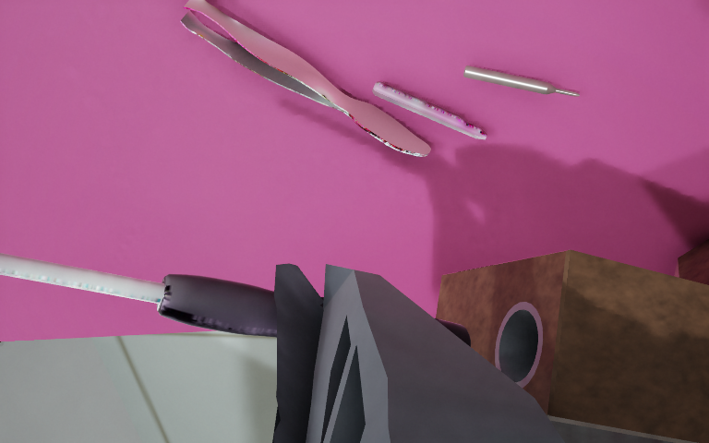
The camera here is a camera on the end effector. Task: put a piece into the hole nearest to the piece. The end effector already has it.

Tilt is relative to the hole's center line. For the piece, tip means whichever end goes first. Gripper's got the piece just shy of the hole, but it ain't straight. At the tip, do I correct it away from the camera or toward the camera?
Toward
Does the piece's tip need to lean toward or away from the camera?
It needs to lean toward the camera.
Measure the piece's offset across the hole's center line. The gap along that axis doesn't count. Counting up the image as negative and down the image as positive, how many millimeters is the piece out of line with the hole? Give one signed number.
+2.1 mm
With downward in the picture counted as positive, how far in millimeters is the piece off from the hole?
+2.1 mm
